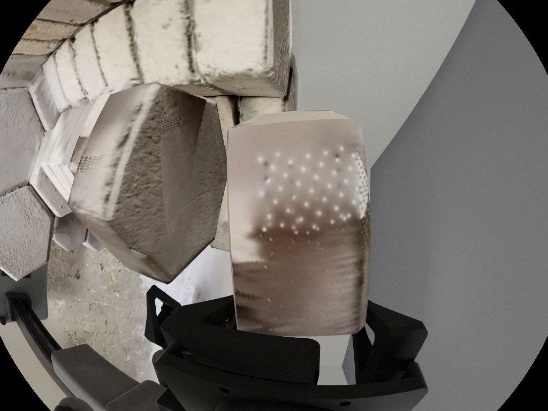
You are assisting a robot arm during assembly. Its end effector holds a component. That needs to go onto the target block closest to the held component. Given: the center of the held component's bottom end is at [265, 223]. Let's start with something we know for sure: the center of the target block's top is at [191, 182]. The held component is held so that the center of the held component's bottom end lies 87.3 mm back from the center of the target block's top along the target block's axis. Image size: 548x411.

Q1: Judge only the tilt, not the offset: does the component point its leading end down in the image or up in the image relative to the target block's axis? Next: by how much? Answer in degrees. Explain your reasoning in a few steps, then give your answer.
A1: Leading end at [265, 223]
50 mm back along its center line: [317, 222]
If it were straight, that would be at [316, 231]
The difference has a component of 9.1 px up in the image
At about 1.06 px/mm, that's 9.1 / 1.06 = 8.6 mm
Its tail end leans asin(8.6 / 50) = 10° that way, so its leading end points down in the image
=> 10° down
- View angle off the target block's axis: 58°
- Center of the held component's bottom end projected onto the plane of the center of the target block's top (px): [188, 211]
